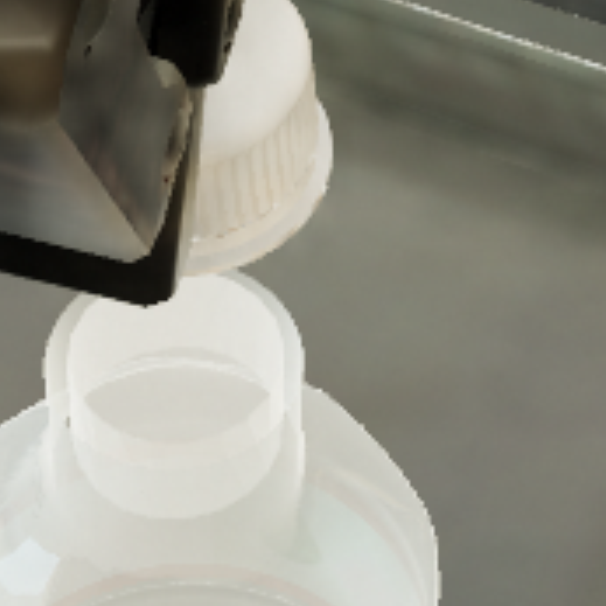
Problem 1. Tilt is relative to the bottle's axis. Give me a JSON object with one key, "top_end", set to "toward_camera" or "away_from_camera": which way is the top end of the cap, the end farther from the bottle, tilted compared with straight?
{"top_end": "toward_camera"}
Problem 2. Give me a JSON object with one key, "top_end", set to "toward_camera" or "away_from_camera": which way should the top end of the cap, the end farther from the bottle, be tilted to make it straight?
{"top_end": "away_from_camera"}
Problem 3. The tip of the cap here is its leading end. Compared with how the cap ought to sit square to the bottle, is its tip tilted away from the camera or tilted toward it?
Away from the camera
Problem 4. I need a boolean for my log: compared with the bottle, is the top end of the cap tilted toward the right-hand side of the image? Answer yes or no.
no
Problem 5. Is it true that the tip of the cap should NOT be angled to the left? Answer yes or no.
no
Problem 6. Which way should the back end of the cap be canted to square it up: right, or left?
It should be canted right.
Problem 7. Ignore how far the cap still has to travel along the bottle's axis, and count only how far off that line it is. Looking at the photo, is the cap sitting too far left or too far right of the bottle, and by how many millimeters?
Too far right, 1.8 mm
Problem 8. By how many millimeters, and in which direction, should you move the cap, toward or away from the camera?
1.3 mm toward the camera
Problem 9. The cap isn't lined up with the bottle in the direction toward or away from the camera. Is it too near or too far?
Too far
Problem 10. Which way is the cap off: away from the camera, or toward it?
away
